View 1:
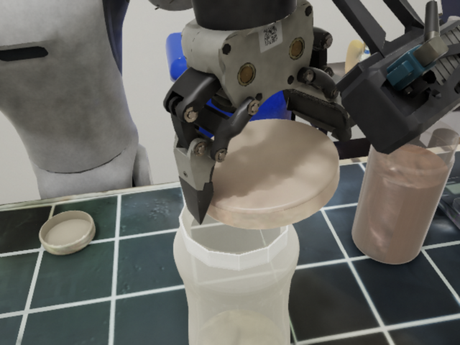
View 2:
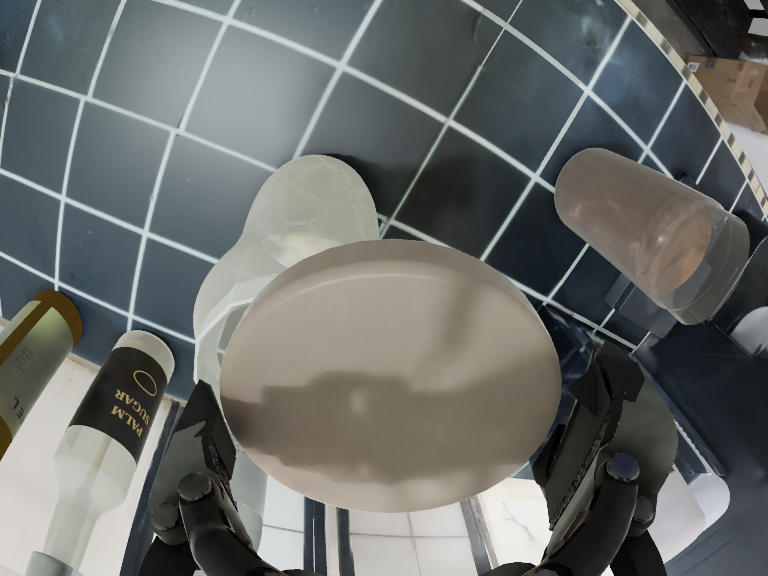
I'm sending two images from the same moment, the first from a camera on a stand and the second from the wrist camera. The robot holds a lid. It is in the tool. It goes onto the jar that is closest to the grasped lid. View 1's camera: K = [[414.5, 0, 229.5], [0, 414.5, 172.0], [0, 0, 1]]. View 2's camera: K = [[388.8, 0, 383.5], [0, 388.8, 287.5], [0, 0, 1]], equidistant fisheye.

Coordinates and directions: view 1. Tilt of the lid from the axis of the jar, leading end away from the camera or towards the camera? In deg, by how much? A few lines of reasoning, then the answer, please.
If it were straight, the lid would be seen about 53° from end-on
It's seen about 50° from end-on
Its tail end leans 53 - 50 = 3° towards the camera, so its leading end points away from the camera
So: Away, 3°
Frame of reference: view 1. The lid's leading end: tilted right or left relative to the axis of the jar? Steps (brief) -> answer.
Leading end at [264, 177]
10 mm back along its center line: [263, 166]
If it were straight, that would be at [264, 166]
The difference has a component of 1.8 px left
At about 1.39 px/mm, that's 1.8 / 1.39 = 1.3 mm
Its tail end leans asin(1.3 / 10) = 7° that way, so its leading end points right
So: Right
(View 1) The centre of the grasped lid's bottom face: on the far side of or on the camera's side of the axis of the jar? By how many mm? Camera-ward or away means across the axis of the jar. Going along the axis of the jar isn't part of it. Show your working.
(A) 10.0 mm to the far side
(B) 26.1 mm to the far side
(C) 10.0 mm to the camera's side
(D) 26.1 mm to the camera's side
View 1: leading end at [264, 177], jar at [234, 213]
View 2: leading end at [390, 389], jar at [295, 383]
Let g be the gap along the axis, d the offset away from view 1's camera, and s the offset to the right in view 1
s ≈ 21.5 mm
In view 1 it looks 26.0 mm out along the axis: 0.74 g + 0.67 d - 0.03 s = 26.0
In view 2 it looks -0.6 mm out along the axis: 0.69 g - 0.63 d + 0.34 s = -0.6
Solving: g = 12.4 mm, d = 26.1 mm
So: B
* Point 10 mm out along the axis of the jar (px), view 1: [234, 203]
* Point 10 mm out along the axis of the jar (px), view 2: [293, 403]
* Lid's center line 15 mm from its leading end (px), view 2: [390, 422]
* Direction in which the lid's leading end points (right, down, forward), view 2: [0.01, -0.45, 0.89]
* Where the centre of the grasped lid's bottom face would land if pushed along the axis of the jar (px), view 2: [386, 365]
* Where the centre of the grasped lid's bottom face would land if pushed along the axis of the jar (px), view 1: [264, 190]
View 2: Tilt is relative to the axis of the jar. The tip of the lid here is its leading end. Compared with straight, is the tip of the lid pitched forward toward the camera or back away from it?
The tip is pitched back away from the camera.
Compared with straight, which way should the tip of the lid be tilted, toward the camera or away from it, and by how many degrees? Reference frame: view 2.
Toward the camera, 3°
